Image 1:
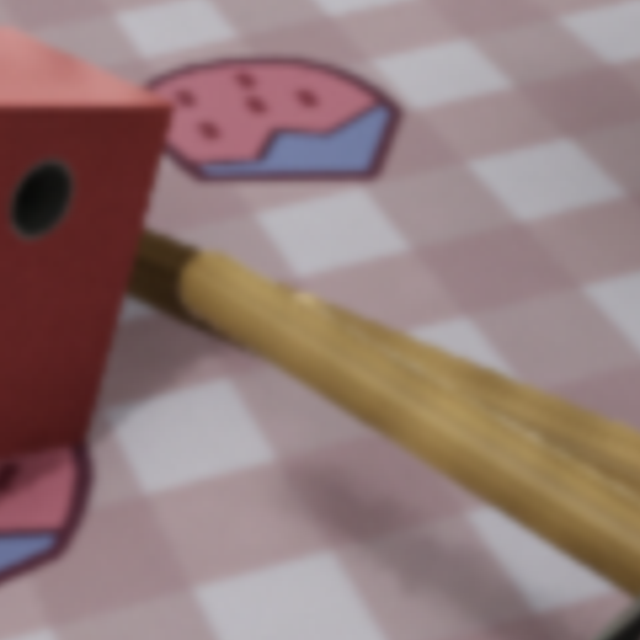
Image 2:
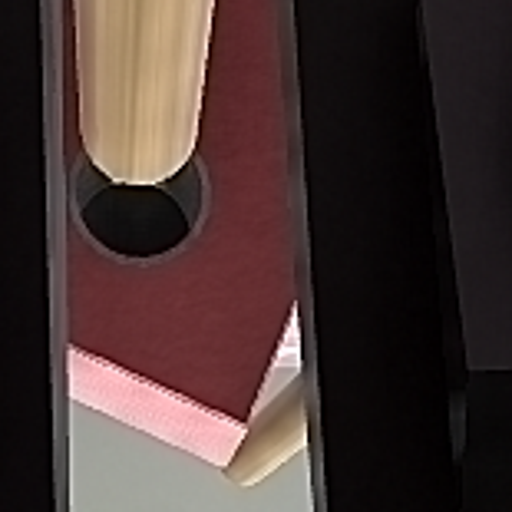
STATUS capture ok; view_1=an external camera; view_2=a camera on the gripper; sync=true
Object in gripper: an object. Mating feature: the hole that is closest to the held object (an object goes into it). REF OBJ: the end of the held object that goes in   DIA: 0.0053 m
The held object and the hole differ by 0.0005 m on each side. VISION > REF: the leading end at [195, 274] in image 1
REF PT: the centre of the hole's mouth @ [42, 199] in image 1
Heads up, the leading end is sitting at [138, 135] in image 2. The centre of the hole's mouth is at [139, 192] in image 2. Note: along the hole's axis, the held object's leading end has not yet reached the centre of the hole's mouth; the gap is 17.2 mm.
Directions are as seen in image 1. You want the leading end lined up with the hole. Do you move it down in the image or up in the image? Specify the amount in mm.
down, 0.5 mm
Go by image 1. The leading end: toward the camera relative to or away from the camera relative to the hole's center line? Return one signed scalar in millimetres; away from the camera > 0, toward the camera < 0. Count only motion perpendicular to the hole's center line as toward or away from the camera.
0.1
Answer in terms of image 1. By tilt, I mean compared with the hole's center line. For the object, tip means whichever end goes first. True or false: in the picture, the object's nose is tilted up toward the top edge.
True
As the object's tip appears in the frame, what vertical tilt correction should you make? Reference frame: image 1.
Tip tilted down
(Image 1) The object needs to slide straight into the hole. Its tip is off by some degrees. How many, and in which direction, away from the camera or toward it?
4 degrees, toward the camera.
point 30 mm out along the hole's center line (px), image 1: [317, 349]
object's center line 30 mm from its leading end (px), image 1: [519, 475]
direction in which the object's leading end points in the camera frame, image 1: [-0.67, -0.44, 0.60]
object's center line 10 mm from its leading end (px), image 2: [141, 72]
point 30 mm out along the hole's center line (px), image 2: [156, 71]
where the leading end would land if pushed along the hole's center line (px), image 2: [130, 198]
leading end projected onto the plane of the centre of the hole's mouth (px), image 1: [45, 194]
